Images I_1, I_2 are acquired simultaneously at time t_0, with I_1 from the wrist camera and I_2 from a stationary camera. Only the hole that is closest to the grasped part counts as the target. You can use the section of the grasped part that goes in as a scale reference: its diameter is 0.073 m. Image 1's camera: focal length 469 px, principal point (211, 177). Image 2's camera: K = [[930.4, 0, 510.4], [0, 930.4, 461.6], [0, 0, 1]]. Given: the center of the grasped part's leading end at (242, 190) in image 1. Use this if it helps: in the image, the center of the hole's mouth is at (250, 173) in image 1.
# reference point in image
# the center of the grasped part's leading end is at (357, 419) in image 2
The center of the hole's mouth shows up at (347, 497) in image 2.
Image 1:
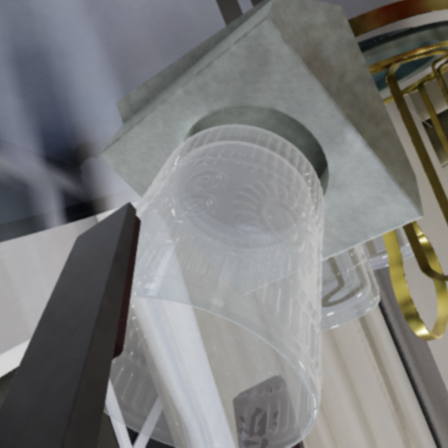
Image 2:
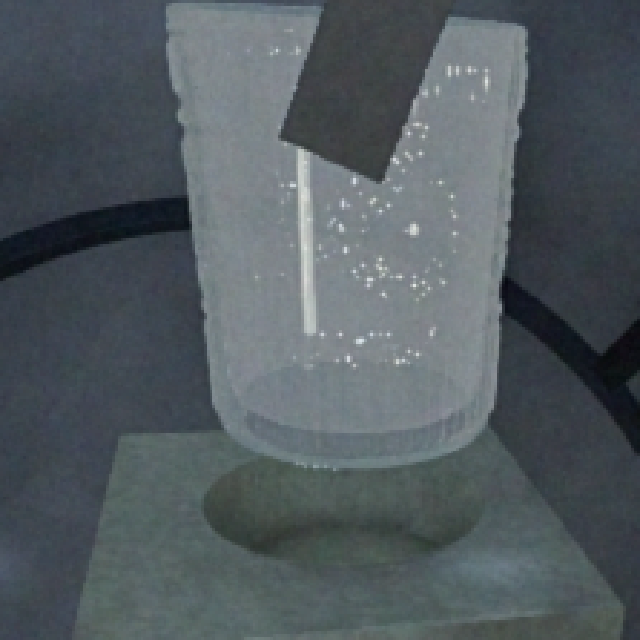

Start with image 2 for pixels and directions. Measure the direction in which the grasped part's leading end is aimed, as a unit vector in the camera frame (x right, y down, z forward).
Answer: [-0.06, 0.92, 0.39]
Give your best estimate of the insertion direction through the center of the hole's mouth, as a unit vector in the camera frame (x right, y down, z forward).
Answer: [-0.07, 0.92, 0.38]
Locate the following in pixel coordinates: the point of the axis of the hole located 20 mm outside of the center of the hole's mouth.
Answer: (347, 428)
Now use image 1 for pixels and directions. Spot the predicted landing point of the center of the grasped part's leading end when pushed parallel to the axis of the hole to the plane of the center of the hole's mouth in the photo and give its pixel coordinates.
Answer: (250, 165)
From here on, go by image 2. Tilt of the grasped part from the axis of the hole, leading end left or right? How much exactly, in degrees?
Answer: 1.0 degrees right
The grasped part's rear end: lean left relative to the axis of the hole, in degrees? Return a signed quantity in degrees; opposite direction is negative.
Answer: 1.0
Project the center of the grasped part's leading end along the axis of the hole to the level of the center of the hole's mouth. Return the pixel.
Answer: (356, 491)
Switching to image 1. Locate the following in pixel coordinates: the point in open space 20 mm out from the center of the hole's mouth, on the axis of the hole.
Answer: (243, 197)
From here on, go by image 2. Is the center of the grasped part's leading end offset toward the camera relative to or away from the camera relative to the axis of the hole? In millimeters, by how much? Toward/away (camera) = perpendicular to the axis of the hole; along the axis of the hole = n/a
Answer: 4 mm away
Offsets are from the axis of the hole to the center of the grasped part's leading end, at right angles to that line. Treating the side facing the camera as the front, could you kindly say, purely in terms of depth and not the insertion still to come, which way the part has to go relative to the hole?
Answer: Toward the front
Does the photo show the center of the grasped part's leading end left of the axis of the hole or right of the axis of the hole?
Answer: Right
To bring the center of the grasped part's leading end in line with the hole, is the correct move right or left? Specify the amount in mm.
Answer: 2 mm left
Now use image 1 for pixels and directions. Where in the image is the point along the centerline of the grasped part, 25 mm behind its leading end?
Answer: (231, 226)
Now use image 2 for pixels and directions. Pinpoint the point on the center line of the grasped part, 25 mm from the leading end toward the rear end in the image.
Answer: (356, 326)
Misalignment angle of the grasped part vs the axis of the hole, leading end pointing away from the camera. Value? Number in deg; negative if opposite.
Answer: 0.7
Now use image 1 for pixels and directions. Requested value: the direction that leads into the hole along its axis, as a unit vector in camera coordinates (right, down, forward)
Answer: [0.24, -0.55, 0.80]
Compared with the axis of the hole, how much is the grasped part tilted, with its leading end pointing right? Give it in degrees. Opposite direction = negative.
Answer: 0.1
